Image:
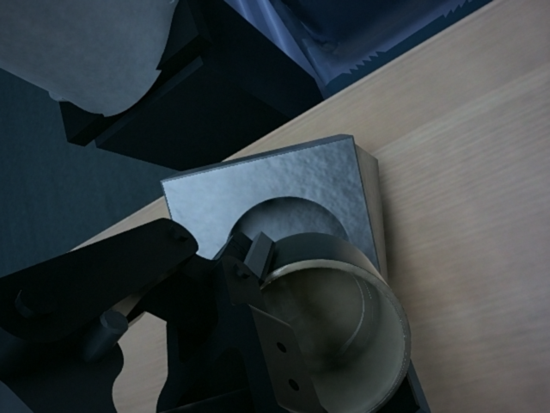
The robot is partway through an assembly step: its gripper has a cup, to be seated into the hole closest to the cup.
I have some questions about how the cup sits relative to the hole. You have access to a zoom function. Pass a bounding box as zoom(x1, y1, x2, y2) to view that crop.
zoom(180, 140, 440, 400)
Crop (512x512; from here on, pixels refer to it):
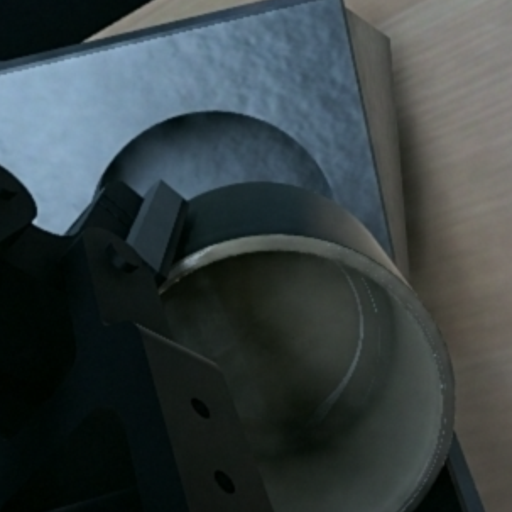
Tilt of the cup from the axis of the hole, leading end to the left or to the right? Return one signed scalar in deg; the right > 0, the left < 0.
0.2
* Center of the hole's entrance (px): (213, 235)
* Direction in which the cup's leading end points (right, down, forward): [0.01, -0.17, 0.98]
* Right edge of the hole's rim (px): (338, 220)
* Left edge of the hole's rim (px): (88, 250)
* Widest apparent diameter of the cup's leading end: 278 px
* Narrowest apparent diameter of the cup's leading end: 263 px
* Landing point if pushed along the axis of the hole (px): (249, 266)
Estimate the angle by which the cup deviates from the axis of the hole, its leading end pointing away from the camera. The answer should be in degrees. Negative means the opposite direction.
0.2
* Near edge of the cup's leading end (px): (241, 181)
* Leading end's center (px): (258, 316)
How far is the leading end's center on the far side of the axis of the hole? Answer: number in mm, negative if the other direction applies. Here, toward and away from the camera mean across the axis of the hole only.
8.3
